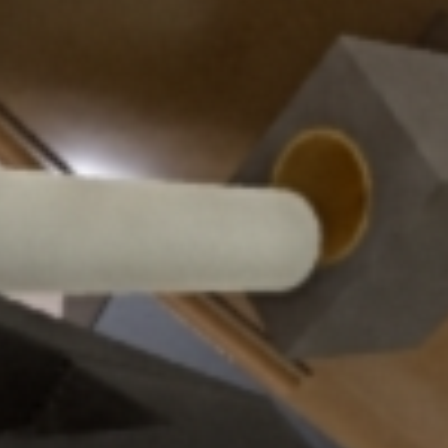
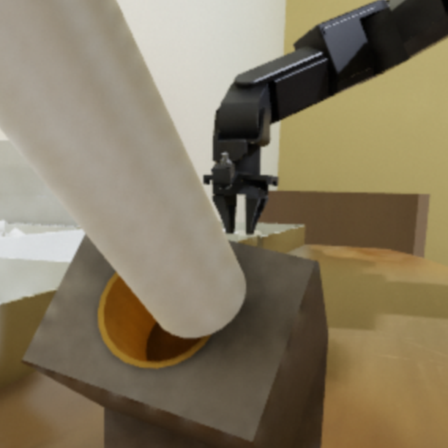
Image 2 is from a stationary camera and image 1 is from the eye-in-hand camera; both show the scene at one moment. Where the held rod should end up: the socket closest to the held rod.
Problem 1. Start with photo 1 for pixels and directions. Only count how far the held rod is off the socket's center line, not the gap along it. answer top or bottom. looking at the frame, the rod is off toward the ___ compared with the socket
bottom

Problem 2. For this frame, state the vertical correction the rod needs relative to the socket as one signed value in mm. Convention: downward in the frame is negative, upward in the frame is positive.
+7.6 mm

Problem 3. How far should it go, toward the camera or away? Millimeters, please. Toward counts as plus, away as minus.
+4.3 mm

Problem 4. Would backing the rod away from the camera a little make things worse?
Yes

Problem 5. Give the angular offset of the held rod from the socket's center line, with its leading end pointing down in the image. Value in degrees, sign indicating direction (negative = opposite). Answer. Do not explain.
0

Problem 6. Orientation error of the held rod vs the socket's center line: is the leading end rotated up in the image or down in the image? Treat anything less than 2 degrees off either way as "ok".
ok

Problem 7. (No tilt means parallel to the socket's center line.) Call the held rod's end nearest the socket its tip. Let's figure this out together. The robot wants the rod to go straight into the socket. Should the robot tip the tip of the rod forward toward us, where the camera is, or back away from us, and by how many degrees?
Forward toward us, 7 degrees.

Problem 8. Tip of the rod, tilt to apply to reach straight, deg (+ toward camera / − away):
7°
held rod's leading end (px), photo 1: (279, 239)
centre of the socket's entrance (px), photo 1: (318, 197)
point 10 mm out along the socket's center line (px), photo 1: (278, 195)
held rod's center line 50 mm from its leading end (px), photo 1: (70, 233)
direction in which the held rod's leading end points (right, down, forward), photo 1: [0.73, 0.09, 0.68]
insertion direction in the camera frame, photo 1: [0.81, 0.08, 0.58]
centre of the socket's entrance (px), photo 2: (158, 305)
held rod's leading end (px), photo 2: (198, 293)
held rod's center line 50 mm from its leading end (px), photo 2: (44, 47)
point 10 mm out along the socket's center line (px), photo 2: (140, 282)
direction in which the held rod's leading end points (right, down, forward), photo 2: [0.26, 0.49, 0.83]
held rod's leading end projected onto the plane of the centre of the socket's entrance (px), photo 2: (204, 304)
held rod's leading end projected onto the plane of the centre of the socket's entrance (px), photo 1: (298, 240)
